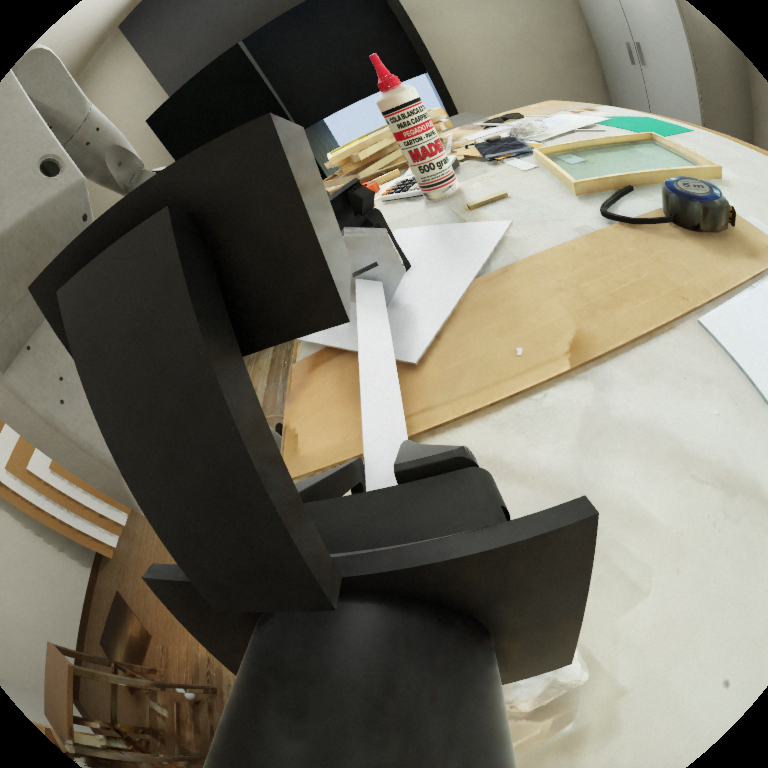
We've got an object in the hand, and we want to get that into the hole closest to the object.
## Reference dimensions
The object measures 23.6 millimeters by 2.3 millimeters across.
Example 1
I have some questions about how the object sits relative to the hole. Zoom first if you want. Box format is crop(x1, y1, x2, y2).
crop(300, 220, 400, 320)
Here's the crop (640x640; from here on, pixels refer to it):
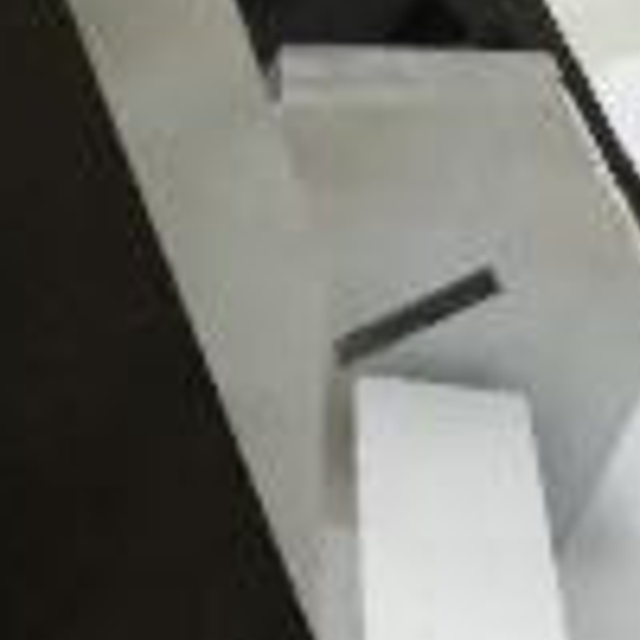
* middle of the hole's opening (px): [412, 318]
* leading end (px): [439, 392]
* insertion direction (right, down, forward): [-0.10, -0.71, 0.70]
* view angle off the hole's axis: 26 degrees
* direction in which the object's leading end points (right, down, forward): [-0.09, -0.72, 0.69]
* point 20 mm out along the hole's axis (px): [420, 385]
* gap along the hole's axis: 3.2 mm
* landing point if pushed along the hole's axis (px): [438, 381]
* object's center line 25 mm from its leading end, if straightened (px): [452, 481]

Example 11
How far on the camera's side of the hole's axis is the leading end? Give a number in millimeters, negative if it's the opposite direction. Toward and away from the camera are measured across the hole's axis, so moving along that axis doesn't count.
-10.3

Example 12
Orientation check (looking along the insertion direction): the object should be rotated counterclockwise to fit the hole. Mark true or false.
True
